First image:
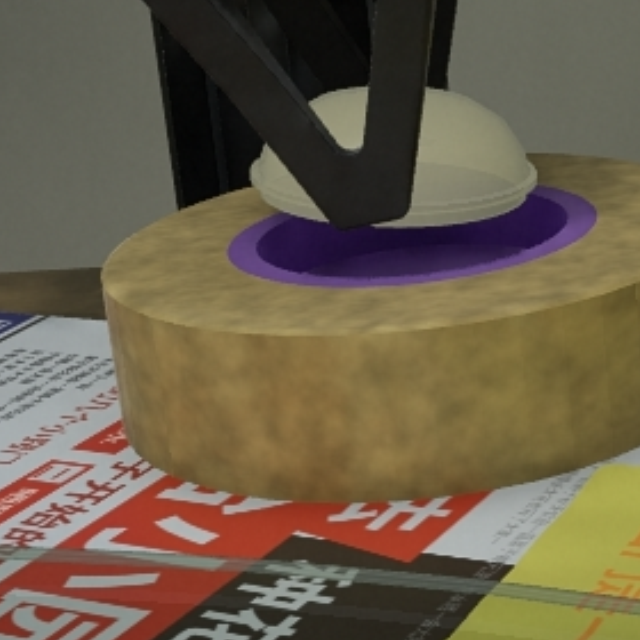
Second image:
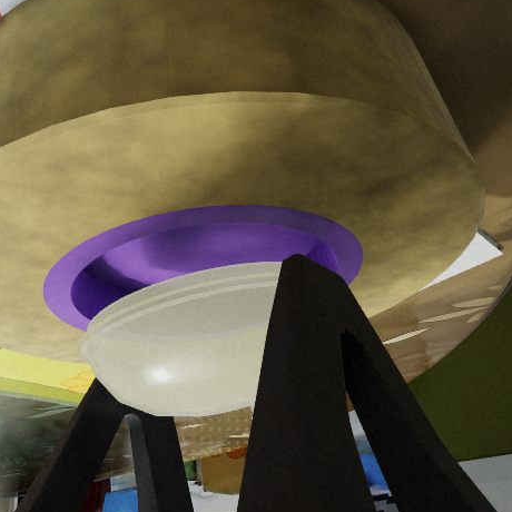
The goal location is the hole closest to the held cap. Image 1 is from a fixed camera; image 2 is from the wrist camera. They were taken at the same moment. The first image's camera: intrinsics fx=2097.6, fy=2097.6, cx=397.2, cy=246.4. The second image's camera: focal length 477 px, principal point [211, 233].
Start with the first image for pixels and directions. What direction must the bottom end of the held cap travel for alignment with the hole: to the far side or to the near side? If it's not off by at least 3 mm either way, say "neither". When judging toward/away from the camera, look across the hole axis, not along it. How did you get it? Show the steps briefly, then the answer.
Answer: The first image: leading end at [393, 191], hole at [411, 229]
The second image: leading end at [209, 313], hole at [206, 291]
Let g be the gap along the axis, d the offset away from the first image's camera, and s the offset to the right in the first image
s ≈ -2.8 mm
In the first image it looks 8.2 mm out along the axis: 0.96 g + 0.27 d = 8.2
In the second image it looks 0.1 mm across the axis (right is positive): 0.6 d + 0.8 s = 0.1
Solving: g = 7.4 mm, d = 3.9 mm
Final answer: Near side
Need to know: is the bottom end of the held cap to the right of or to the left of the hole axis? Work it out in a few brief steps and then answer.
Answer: Leading end at [393, 191], hole at [411, 229]
Gap along the axis ≈ 7.4 mm
Pushed straight in, it lands at [397, 226]
Its miss has a component of 14.0 px left
Scale that way ≈ 4.92 px/mm
Offset = 14.0 / 4.92 = 2.8 mm
Final answer: Left
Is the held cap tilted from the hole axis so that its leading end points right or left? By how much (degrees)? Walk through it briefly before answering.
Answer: Leading end at [393, 191]
10 mm back along its center line: [394, 143]
If it were straight, that would be at [388, 143]
The difference has a component of 5.7 px right
At about 4.95 px/mm, that's 5.7 / 4.95 = 1.2 mm
Its back end leans asin(1.2 / 10) = 7° that way, so its leading end points left
Final answer: 7 deg left
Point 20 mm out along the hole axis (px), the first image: [401, 134]
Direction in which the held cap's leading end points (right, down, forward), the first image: [-0.01, 0.96, 0.28]
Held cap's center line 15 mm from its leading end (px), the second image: [224, 380]
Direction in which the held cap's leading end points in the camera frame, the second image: [-0.21, -0.88, 0.43]
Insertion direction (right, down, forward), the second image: [-0.12, -0.86, 0.50]
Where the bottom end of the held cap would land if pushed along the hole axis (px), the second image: [205, 283]
